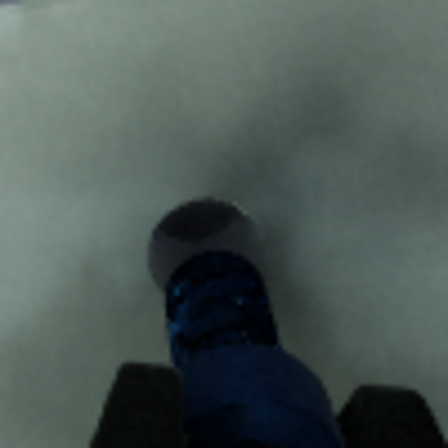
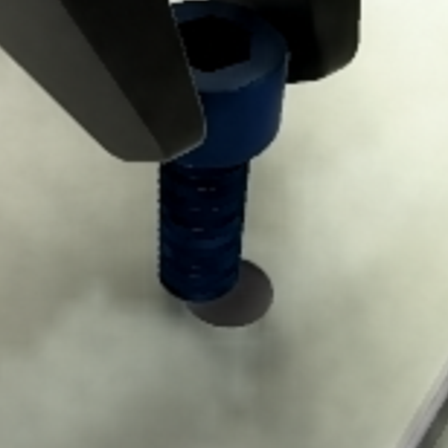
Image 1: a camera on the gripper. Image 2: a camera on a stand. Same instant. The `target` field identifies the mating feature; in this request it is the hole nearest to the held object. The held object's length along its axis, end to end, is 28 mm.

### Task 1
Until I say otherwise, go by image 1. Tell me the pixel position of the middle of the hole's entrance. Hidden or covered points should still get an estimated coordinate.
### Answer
[206, 253]
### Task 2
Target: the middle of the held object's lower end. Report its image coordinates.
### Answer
[214, 294]
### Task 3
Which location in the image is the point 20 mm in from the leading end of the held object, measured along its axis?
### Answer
[239, 421]
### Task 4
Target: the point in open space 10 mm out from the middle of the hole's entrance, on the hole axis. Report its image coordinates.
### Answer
[218, 305]
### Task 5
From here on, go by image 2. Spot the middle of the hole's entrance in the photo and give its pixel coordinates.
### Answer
[227, 290]
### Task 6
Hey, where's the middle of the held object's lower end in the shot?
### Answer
[198, 273]
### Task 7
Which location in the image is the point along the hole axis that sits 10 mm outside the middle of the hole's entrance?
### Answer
[235, 223]
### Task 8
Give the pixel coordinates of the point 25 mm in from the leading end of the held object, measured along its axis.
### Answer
[208, 76]
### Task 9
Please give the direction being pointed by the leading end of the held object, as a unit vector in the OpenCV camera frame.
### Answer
[-0.09, 0.64, 0.76]
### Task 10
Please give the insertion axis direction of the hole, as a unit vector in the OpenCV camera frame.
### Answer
[-0.11, 0.62, 0.78]
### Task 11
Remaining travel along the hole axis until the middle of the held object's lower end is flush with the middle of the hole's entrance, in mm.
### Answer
0 mm
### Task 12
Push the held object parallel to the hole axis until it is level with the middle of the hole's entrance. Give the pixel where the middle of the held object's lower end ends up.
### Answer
[198, 275]
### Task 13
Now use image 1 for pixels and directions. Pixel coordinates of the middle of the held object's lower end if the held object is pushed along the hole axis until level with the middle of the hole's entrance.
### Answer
[214, 293]
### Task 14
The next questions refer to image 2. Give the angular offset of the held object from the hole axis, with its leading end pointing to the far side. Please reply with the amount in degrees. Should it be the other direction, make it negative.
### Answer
-1
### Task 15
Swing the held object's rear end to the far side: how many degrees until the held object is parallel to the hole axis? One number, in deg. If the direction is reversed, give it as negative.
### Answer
-1
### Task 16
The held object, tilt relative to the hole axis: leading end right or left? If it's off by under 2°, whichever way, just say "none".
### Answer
none
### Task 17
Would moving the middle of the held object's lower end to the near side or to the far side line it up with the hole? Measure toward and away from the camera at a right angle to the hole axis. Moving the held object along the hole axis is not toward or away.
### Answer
Near side
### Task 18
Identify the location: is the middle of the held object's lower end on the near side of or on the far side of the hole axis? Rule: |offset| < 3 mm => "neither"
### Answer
neither
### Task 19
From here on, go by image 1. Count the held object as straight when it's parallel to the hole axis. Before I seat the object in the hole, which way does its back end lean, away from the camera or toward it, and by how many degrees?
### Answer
Away from the camera, by 2 degrees.
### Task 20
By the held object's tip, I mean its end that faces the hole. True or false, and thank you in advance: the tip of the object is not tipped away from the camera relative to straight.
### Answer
True
